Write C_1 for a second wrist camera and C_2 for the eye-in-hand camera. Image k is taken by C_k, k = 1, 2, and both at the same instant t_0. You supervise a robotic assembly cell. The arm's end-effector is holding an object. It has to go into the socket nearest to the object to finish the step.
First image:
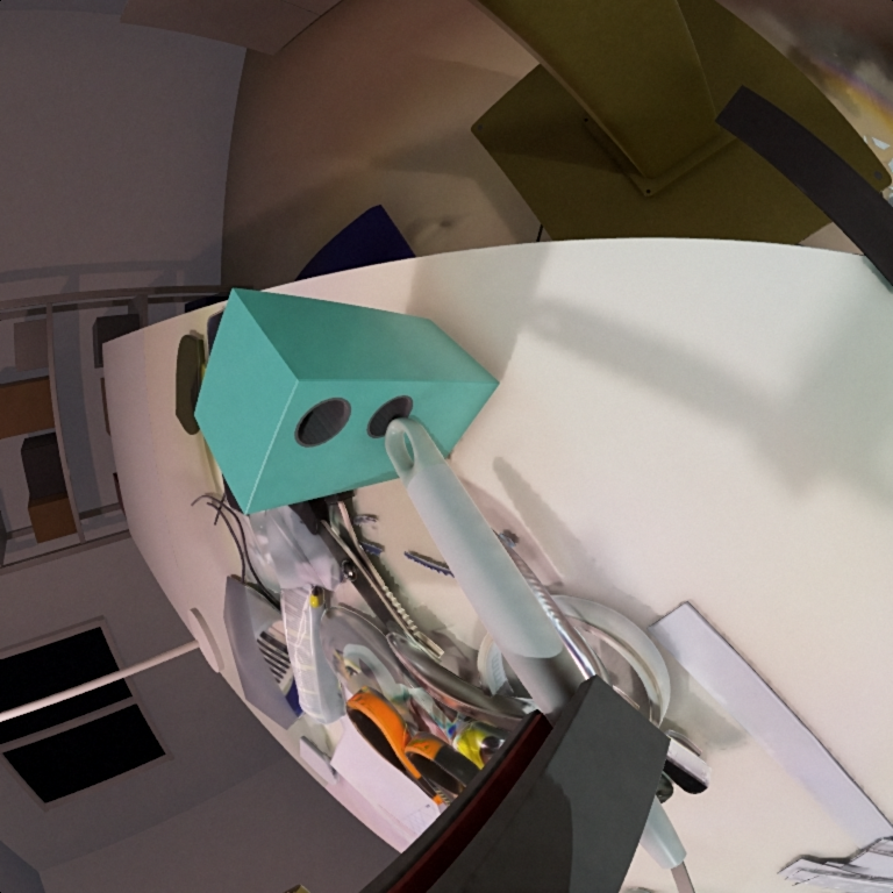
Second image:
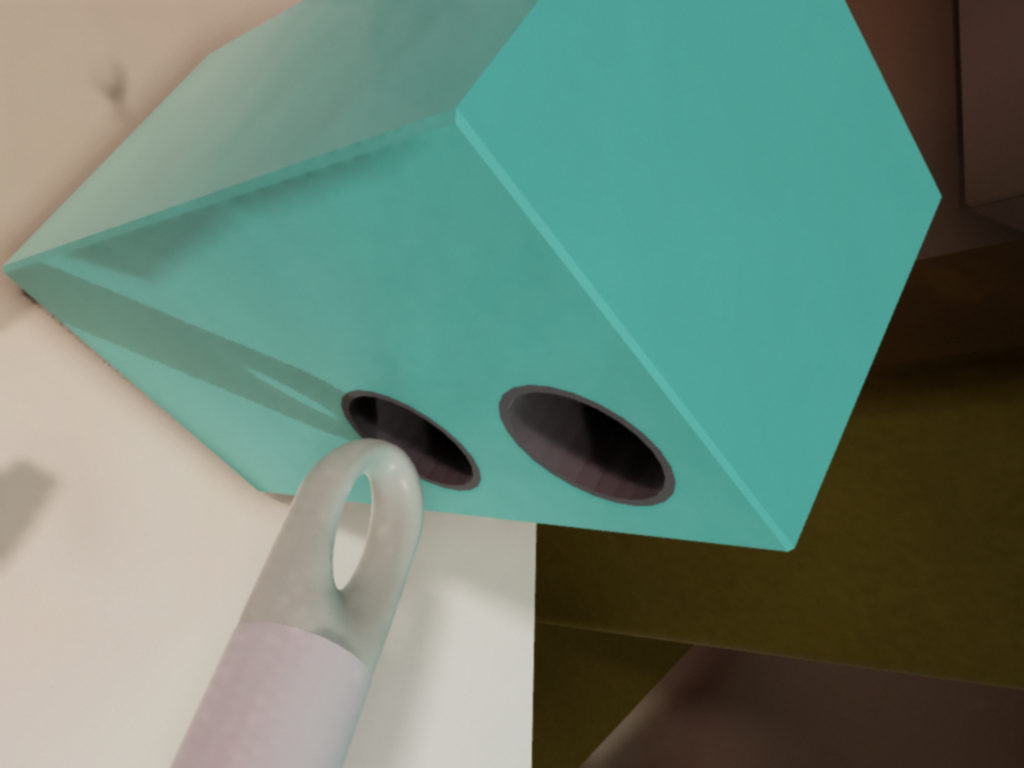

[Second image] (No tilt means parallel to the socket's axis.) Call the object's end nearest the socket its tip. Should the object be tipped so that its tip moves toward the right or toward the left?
Its tip should move toward the right.

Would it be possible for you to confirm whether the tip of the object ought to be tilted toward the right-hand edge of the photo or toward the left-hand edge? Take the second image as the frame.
It ought to be tilted toward the right-hand edge.

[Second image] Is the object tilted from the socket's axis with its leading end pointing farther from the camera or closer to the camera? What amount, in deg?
Farther, 14°

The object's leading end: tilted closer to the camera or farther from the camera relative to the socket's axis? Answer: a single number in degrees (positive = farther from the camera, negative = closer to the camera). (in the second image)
+14

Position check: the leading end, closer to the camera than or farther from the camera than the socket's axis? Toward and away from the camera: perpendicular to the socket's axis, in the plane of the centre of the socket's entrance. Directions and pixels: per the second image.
Farther

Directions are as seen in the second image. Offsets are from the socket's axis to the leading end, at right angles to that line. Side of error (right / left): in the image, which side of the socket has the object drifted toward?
Left

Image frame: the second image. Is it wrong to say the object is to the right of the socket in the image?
Yes
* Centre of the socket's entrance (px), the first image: x=390, y=417
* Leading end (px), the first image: x=395, y=424
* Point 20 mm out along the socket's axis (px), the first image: x=431, y=463
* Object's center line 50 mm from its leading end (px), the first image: x=475, y=556
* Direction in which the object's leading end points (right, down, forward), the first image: [-0.45, -0.66, 0.60]
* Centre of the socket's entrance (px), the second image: x=410, y=442
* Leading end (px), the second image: x=385, y=449
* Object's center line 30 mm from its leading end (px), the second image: x=280, y=714
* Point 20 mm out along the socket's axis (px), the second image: x=305, y=601
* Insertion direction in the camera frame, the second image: [0.47, -0.76, 0.45]
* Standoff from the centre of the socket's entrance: 2.0 mm
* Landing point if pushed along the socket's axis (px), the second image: x=395, y=435
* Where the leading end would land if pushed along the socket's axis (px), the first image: x=391, y=420

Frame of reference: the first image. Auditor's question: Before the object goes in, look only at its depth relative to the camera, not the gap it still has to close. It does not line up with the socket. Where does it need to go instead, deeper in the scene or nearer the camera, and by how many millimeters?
Nearer the camera, 1.8 mm

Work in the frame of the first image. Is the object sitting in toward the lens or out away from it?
out
